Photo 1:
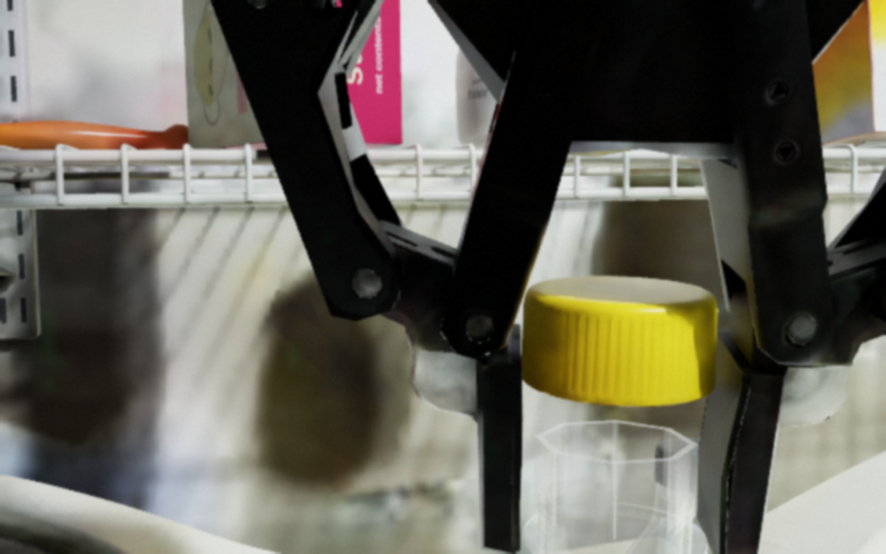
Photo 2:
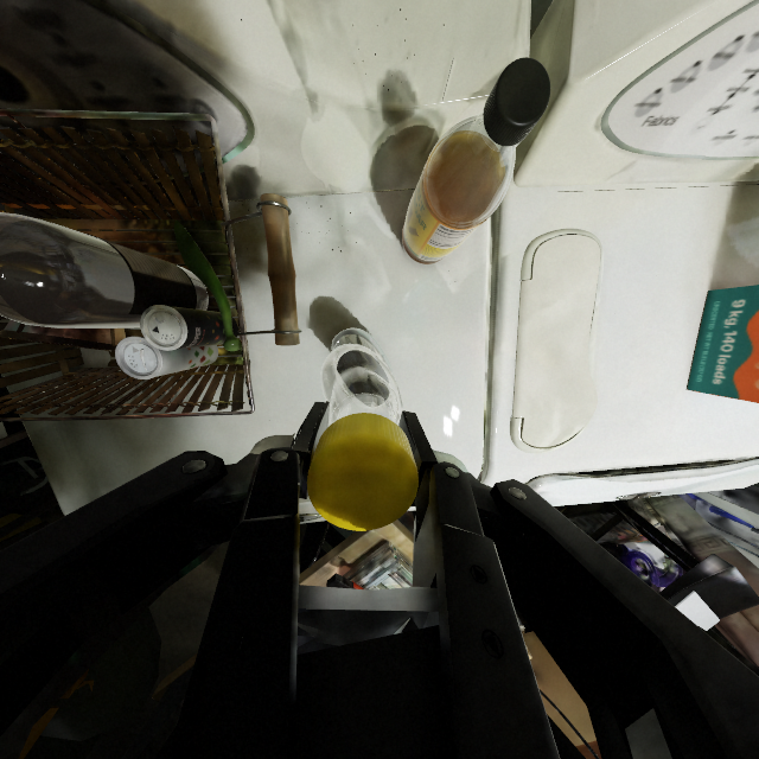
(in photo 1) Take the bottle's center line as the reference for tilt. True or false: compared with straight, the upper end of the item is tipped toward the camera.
True
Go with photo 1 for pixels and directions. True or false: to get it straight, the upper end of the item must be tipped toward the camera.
False
